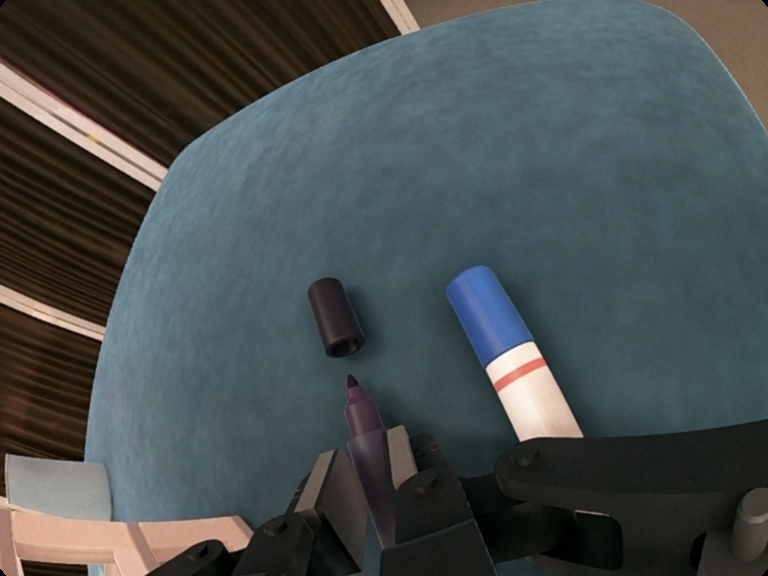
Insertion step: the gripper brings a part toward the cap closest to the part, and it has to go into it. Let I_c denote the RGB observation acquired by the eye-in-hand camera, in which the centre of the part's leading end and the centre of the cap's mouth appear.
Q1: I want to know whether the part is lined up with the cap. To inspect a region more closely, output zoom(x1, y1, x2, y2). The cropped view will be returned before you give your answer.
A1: zoom(250, 300, 400, 450)
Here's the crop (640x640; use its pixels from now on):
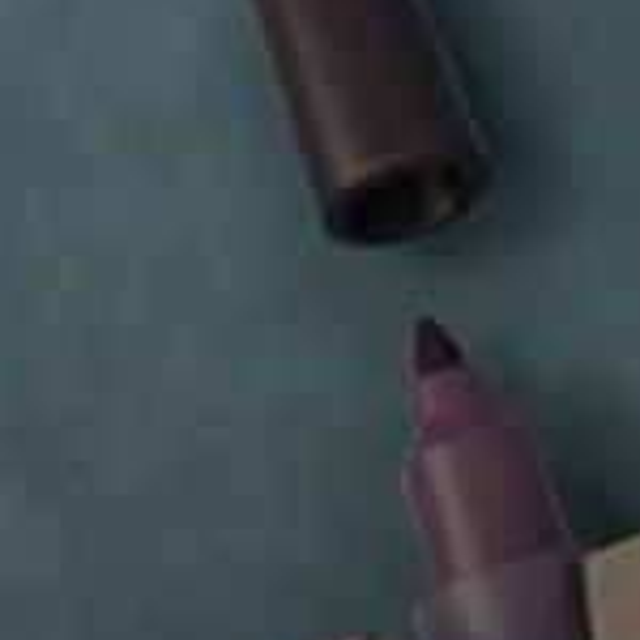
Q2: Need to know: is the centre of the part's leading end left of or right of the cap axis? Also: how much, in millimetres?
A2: 2.5 mm left
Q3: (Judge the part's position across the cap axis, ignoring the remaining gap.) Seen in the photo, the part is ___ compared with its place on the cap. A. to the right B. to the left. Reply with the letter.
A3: B
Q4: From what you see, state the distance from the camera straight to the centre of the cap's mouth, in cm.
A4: 13.6 cm
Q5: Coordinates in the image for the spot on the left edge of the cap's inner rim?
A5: [347, 224]
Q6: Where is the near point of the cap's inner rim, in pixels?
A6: [398, 173]
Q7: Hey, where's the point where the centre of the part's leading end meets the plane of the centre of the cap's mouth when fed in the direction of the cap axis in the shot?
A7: [378, 196]
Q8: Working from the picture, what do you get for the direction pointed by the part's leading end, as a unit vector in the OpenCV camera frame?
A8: [-0.32, -0.74, 0.59]
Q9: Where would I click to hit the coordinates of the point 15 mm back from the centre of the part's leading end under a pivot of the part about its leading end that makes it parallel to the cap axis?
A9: [482, 469]
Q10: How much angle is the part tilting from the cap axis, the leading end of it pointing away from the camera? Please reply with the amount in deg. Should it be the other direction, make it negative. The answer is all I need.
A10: 2
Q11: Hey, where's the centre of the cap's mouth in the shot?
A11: [408, 202]
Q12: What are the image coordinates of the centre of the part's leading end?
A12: [424, 319]
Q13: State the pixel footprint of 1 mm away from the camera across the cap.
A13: 4.6
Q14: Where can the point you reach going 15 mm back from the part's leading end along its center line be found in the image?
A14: [472, 471]
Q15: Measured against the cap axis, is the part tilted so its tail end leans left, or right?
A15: Left
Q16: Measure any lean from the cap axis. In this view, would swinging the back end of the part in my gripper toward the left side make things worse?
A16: Yes
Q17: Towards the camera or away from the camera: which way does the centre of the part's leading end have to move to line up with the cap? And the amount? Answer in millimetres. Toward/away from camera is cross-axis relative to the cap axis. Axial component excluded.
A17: 3.4 mm away
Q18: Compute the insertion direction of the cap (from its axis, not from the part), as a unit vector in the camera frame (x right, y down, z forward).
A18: [-0.37, -0.75, 0.55]
